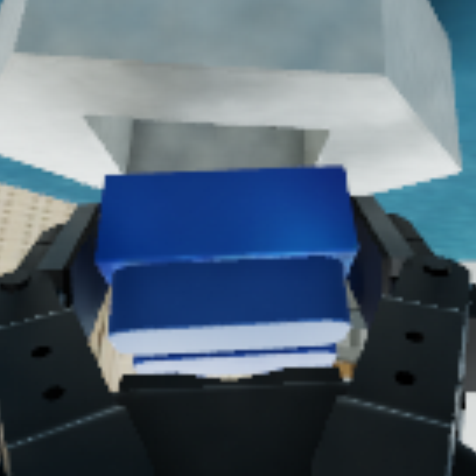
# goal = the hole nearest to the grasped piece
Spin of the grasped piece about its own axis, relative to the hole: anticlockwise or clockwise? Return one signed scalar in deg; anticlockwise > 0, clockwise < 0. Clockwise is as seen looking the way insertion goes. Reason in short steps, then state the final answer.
Across its leading end, its midline runs from (123, 220) to (331, 211)
Matched to the hole, that would run from (123, 220) to (331, 212)
So it's rolled about 1° anticlockwise
Answer: 1
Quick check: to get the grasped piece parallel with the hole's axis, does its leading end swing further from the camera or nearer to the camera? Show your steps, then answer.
If it were straight, the grasped piece would be seen about 79° from end-on
It's seen about 68° from end-on
Its back end leans 79 - 68 = 11° nearer to the camera, so its leading end points further from the camera
Answer: Nearer
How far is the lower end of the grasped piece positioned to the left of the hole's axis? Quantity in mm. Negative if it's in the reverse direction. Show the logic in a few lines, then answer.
Leading end at (228, 216), hole at (211, 157)
Gap along the axis ≈ 16.9 mm
Pushed straight in, it lands at (232, 159)
Its miss has a component of 21.2 px to the right
Scale that way ≈ 3.31 px/mm
Offset = 21.2 / 3.31 = 6.4 mm
Answer: -6.4
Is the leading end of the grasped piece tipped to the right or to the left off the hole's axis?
Left
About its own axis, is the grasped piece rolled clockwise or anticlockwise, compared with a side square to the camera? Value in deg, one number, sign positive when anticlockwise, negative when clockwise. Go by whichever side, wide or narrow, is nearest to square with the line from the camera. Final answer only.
1
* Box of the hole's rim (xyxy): [80, 114, 331, 189]
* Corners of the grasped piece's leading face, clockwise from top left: (103, 172), (345, 162), (320, 249), (139, 257)
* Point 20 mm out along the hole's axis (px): (205, 225)
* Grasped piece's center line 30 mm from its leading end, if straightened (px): (220, 329)
